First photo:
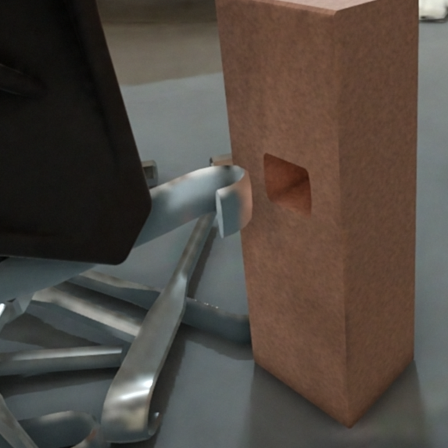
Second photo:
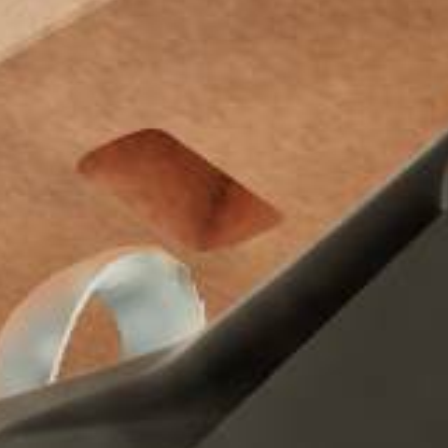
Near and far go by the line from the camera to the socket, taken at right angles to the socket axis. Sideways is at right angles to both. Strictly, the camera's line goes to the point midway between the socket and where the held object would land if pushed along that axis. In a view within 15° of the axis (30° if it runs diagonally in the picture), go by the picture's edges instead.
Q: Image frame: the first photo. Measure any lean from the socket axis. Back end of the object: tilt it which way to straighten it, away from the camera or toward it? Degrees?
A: Toward the camera, 2°
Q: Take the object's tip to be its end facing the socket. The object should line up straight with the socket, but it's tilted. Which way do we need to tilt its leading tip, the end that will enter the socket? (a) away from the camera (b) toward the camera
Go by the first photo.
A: a
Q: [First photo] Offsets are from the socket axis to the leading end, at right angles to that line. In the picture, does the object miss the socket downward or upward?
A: It misses upward in the picture.
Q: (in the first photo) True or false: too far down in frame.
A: False
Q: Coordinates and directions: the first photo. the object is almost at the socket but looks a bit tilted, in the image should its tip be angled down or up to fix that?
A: its tip should be angled up.
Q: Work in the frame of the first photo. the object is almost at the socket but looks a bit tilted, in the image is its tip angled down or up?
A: its tip is angled down.
